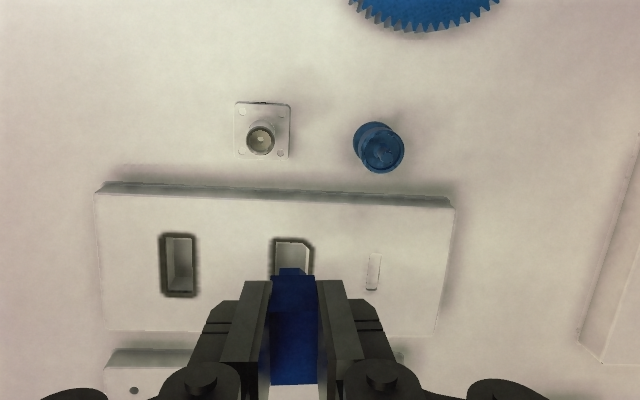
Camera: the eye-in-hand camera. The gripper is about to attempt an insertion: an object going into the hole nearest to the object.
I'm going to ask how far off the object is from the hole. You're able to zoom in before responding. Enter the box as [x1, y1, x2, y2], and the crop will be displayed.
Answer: [180, 170, 370, 360]
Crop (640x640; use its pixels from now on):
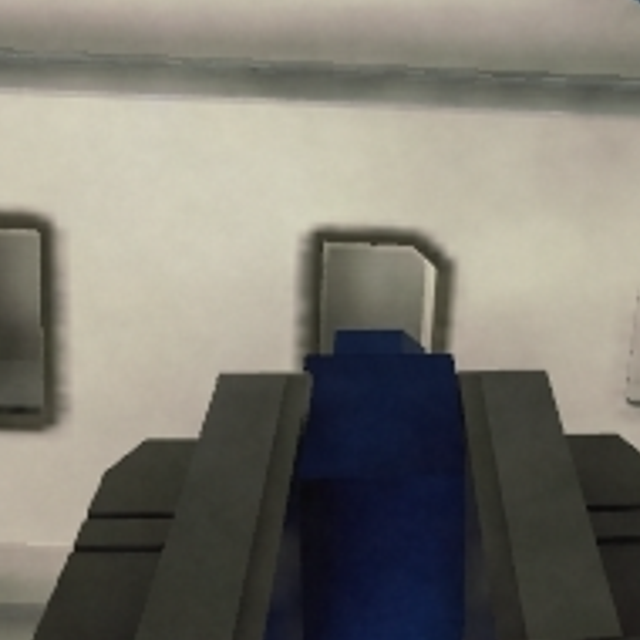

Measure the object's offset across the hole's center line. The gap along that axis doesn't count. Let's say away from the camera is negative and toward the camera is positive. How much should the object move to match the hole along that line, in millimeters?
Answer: -3 mm

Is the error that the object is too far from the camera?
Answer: No

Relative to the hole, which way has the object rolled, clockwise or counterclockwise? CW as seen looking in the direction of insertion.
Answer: counterclockwise

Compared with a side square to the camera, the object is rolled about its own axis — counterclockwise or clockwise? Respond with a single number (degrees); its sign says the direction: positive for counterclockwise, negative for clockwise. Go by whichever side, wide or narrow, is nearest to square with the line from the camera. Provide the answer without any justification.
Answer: 0

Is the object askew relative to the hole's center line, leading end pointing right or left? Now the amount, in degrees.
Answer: right, 1 degree
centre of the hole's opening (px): [376, 335]
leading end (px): [381, 414]
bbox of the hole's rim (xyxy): [316, 242, 435, 423]
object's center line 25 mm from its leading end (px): [384, 598]
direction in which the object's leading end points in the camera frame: [-0.07, -0.32, 0.95]
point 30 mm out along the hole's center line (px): [382, 511]
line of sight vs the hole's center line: 28 degrees
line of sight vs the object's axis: 31 degrees
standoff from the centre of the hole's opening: 19 mm
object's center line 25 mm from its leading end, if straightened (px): [388, 599]
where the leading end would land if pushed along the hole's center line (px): [378, 312]
